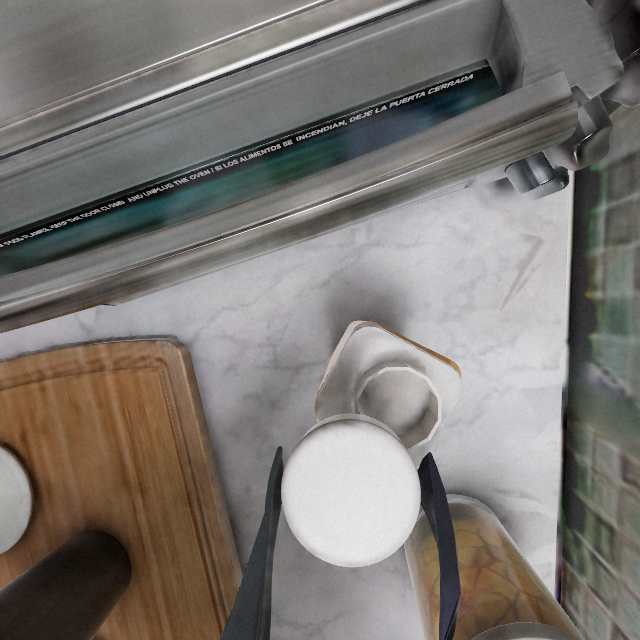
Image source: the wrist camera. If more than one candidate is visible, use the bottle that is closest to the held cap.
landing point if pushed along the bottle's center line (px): (349, 443)
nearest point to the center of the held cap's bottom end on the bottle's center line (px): (410, 434)
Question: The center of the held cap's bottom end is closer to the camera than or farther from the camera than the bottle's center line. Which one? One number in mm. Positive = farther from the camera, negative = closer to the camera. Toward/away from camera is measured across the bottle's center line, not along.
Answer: 9.9
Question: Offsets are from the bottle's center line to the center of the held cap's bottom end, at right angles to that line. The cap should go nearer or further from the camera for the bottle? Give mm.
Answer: Nearer, 9.9 mm.
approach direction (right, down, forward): [0.07, -0.04, 1.00]
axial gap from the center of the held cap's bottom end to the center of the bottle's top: 30.8 mm
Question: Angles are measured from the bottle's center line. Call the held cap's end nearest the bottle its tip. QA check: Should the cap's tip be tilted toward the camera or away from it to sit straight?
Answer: The tip should be tilted 8.9° toward the camera.
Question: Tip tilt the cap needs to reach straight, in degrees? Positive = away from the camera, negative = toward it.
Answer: -8.9°
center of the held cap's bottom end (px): (350, 475)
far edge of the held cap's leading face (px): (364, 539)
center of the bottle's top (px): (397, 409)
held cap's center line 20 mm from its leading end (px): (351, 495)
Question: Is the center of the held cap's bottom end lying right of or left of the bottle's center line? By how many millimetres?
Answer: left, 23.1 mm
